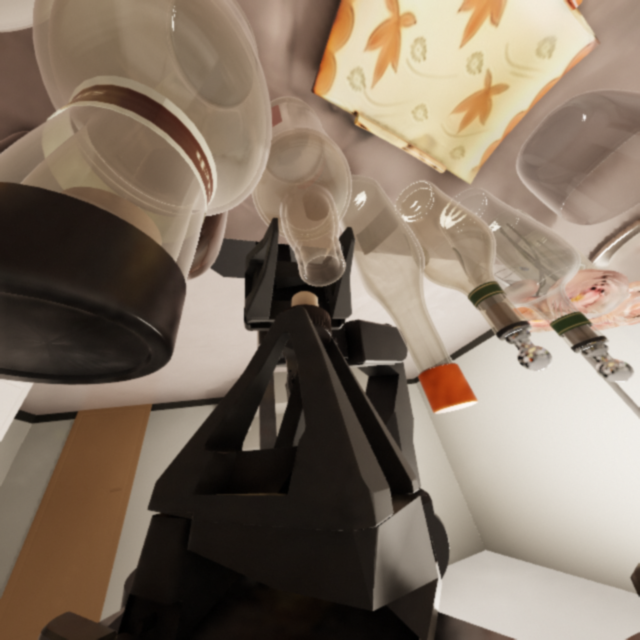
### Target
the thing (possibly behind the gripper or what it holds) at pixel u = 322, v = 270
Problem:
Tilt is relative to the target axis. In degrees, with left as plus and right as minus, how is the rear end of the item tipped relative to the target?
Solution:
+7°
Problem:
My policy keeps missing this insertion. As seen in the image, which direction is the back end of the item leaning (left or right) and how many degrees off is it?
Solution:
Left, 7 degrees
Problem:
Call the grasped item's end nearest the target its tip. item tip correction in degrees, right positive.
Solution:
-7
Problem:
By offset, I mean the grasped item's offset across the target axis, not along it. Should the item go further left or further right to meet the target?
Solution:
right
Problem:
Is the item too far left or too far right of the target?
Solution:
left
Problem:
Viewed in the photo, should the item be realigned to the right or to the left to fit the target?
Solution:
Right
